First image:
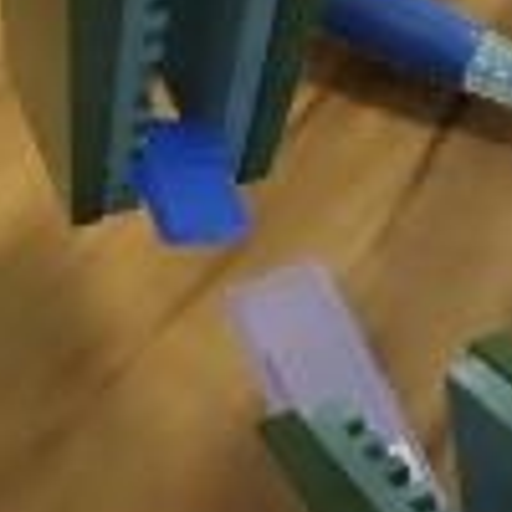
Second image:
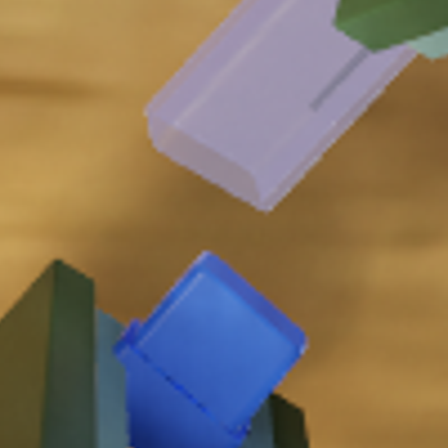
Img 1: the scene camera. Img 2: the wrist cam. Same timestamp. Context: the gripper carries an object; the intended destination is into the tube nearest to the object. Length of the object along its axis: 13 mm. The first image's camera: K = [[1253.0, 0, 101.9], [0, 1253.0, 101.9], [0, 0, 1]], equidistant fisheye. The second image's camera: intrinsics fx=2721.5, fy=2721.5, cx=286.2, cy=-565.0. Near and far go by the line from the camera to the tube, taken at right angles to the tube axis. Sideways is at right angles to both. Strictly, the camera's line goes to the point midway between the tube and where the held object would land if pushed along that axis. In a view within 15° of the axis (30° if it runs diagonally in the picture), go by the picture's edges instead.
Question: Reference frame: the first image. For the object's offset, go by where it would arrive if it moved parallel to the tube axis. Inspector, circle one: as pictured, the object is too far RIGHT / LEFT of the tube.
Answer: Left
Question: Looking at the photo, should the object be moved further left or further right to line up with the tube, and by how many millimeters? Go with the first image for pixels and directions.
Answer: Further right, 3.7 mm
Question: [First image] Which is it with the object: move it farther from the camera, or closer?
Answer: Move it farther from the camera, 8.5 mm.
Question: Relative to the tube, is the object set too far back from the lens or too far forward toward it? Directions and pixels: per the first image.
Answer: Too far forward toward the lens, 8.5 mm.
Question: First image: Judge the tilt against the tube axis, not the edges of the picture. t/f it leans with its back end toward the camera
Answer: true
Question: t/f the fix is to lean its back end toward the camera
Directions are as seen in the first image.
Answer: false
